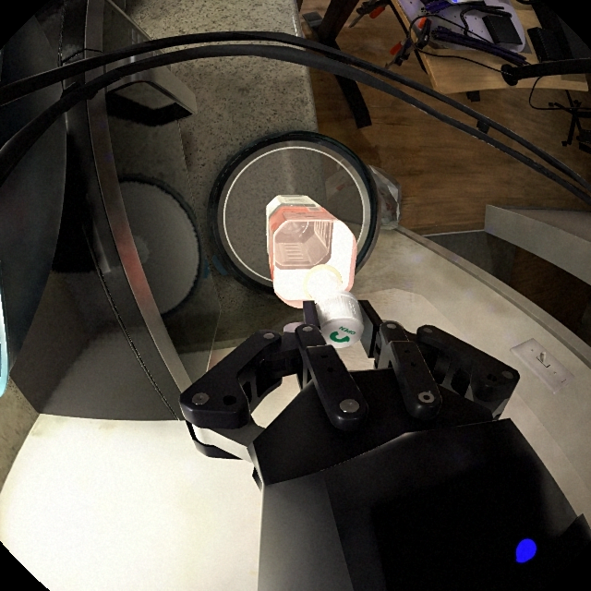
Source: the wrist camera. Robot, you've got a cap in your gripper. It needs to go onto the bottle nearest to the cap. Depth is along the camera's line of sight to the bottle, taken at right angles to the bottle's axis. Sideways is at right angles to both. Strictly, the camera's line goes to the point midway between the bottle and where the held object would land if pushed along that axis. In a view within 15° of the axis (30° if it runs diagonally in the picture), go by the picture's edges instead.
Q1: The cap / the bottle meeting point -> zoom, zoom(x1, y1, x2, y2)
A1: zoom(270, 260, 370, 360)
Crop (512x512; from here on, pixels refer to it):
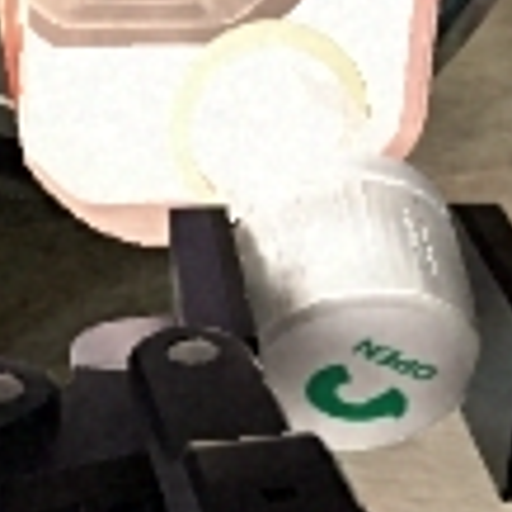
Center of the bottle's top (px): [302, 185]
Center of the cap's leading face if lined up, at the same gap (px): [336, 257]

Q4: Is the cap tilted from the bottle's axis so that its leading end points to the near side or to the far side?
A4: Near side

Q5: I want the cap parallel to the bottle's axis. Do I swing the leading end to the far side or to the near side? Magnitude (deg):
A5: Far side, 12°
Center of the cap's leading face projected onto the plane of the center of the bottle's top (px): [295, 167]
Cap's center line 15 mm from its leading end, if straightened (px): [358, 301]
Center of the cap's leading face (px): [329, 239]
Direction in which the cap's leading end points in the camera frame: [-0.03, -0.68, 0.73]

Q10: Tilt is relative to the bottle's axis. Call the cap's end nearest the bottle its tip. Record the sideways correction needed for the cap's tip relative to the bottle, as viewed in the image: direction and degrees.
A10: Left, 11°

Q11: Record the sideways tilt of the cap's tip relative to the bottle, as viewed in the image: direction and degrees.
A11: Right, 11°

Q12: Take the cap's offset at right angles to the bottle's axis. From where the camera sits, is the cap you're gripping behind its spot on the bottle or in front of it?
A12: In front

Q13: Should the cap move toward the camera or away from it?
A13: away
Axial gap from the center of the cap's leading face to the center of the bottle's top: 20.2 mm
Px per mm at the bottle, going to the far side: 6.1
